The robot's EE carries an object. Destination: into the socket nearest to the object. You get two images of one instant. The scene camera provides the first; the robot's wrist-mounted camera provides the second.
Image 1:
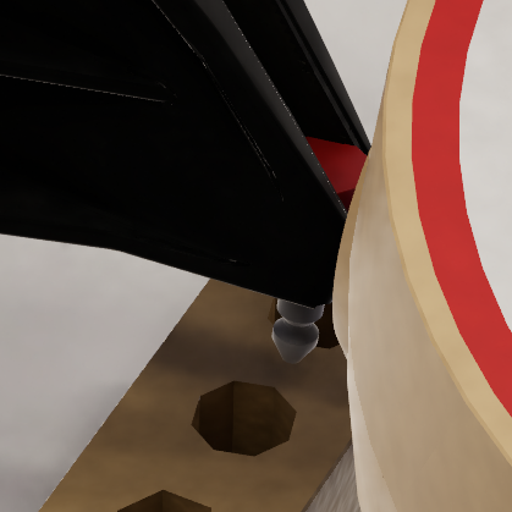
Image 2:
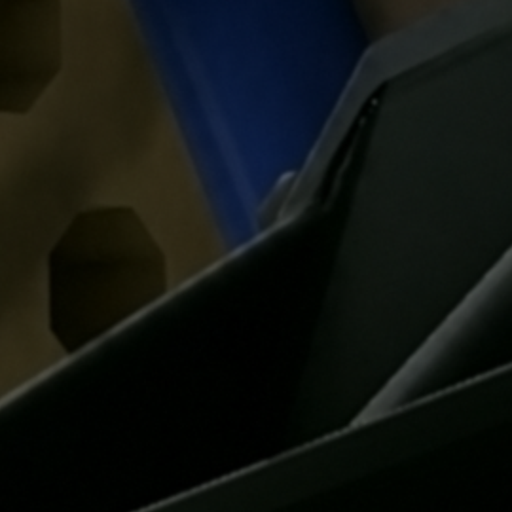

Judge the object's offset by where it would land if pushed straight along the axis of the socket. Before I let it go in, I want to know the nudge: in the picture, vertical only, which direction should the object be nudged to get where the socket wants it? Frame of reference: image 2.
Down
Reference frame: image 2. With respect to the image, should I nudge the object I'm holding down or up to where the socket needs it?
down
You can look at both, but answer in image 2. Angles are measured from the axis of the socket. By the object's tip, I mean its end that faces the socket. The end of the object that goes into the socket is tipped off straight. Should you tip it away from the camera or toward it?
toward
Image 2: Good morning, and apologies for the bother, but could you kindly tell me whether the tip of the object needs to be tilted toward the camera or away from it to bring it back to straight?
Toward
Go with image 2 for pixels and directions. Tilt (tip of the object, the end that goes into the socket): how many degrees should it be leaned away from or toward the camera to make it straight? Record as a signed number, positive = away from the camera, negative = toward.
-2°
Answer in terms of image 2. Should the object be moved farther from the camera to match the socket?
No
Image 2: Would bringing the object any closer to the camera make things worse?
No
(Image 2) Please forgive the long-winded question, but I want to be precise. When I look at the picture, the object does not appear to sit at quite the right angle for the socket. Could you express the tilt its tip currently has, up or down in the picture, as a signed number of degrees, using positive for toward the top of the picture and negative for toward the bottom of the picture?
-10°
